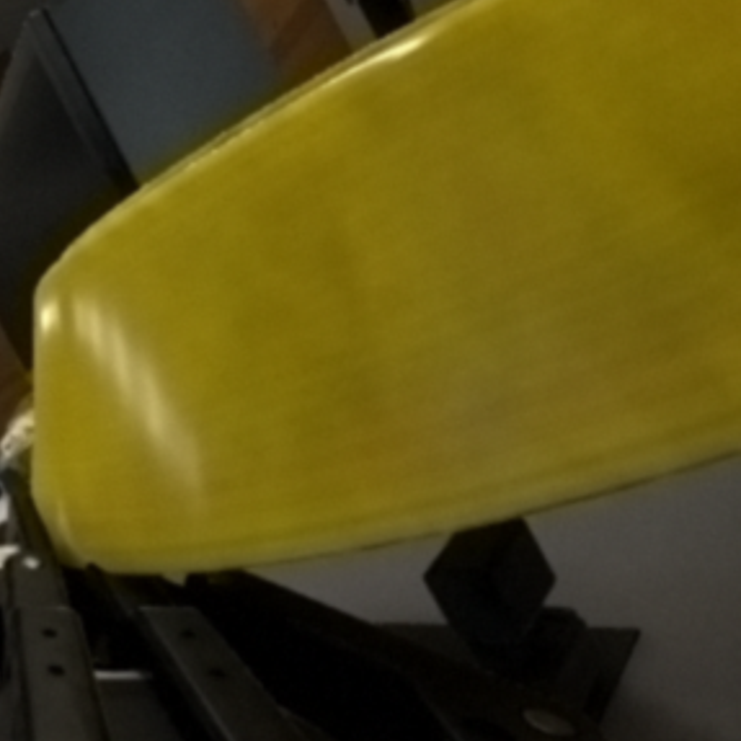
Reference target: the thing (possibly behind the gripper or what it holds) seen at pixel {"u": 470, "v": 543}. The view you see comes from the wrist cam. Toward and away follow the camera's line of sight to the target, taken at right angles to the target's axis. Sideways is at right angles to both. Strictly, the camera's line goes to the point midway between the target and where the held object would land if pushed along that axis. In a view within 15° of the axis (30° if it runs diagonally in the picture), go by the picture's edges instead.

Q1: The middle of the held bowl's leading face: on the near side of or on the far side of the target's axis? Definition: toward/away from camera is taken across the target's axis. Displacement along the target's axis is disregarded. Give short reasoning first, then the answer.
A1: Leading end at (360, 403), target at (470, 543)
Gap along the axis ≈ 54.7 mm
Pushed straight on, it lands at (461, 582)
Its miss has a component of 35.9 px to the near side
Scale that way ≈ 1.97 px/mm
Offset = 35.9 / 1.97 = 18.2 mm
Answer: Near side
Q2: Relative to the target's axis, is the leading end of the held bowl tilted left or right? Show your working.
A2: Leading end at (360, 403)
50 mm back along its center line: (289, 213)
If it were straight, that would be at (262, 228)
The difference has a component of 31.1 px right
At about 5.2 px/mm, that's 31.1 / 5.2 = 6.0 mm
Its back end leans asin(6.0 / 50) = 7° that way, so its leading end points left
Answer: Left
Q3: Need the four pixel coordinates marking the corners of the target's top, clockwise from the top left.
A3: (458, 519), (522, 511), (483, 572), (418, 575)
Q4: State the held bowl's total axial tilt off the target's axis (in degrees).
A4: 7°
